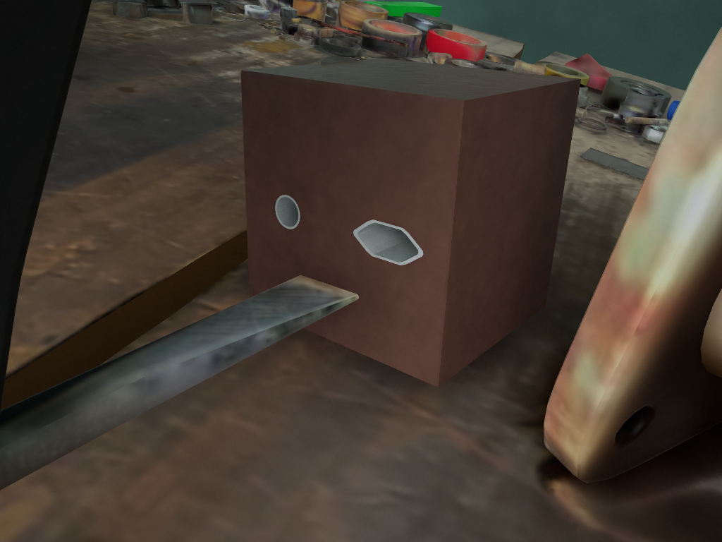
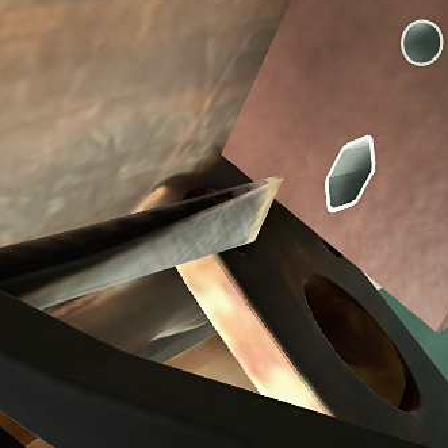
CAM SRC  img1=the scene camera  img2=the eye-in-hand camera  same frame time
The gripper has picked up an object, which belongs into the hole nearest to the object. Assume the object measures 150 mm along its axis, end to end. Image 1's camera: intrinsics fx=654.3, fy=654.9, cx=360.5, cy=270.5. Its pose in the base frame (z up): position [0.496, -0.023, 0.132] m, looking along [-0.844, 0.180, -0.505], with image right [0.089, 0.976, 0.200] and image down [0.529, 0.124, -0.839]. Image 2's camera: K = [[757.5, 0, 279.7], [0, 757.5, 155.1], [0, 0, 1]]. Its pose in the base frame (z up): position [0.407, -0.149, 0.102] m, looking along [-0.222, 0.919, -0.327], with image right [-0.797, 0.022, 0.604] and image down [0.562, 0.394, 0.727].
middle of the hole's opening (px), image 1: (386, 242)
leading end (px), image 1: (328, 286)
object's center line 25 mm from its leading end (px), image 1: (238, 331)
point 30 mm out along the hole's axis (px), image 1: (301, 278)
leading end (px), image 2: (266, 208)
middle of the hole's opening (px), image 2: (349, 174)
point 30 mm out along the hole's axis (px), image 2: (272, 195)
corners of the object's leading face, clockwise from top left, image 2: (279, 173), (284, 177), (254, 242), (249, 238)
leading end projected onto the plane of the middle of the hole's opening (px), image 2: (335, 188)
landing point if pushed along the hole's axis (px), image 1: (403, 252)
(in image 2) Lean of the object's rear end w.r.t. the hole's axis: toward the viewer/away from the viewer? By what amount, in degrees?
1 degree away
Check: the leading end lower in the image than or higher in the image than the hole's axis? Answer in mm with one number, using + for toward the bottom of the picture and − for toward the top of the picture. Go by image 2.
2.2
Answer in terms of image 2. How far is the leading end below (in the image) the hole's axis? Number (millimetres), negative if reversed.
2.2
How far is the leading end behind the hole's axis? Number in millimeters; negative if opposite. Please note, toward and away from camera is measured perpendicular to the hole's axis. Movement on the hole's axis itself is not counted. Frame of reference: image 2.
4.6
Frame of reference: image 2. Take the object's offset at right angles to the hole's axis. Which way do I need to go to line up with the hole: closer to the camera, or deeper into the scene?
Closer to the camera.
